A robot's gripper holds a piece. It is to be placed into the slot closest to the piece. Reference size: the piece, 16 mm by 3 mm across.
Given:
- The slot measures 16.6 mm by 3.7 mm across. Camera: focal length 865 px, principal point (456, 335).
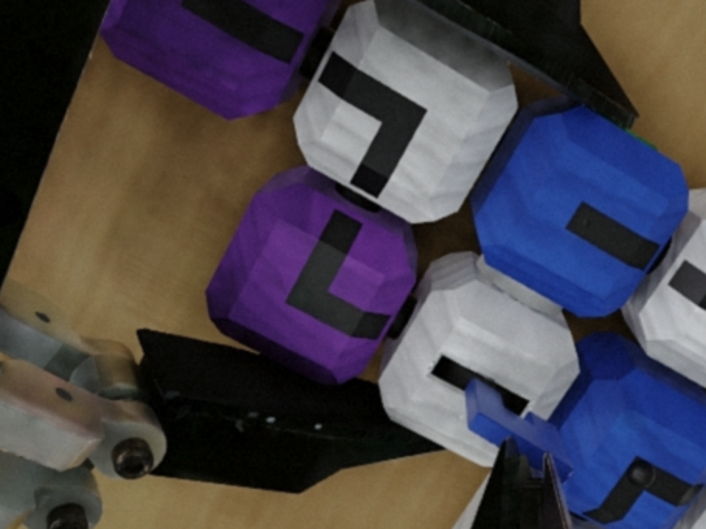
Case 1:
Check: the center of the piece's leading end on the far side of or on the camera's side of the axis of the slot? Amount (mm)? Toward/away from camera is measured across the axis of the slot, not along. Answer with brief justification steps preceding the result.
Leading end at (509, 404), slot at (480, 388)
Gap along the axis ≈ 1.1 mm
Pushed straight in, it lands at (508, 401)
Its miss has a component of 17.6 px away from the camera
Scale that way ≈ 5.53 px/mm
Offset = 17.6 / 5.53 = 3.2 mm
So: far side, 3.2 mm
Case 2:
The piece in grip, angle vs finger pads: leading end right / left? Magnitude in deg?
left, 15 degrees
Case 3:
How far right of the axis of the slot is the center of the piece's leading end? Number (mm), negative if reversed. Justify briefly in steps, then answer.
Leading end at (509, 404), slot at (480, 388)
Gap along the axis ≈ 1.1 mm
Pushed straight in, it lands at (508, 401)
Its miss has a component of 25.5 px right
Scale that way ≈ 6.06 px/mm
Offset = 25.5 / 6.06 = 4.2 mm
So: 4.2
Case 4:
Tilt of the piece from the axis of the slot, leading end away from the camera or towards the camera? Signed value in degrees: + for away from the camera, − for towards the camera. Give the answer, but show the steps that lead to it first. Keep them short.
If it were straight, the piece would be seen about 25° from end-on
It's seen about 17° from end-on
Its back end leans 25 - 17 = 8° towards the camera, so its leading end points away from the camera
So: 8
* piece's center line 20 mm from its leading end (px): (519, 444)
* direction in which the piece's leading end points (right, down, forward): [-0.01, -0.20, 0.98]
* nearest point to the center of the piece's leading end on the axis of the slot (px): (480, 391)
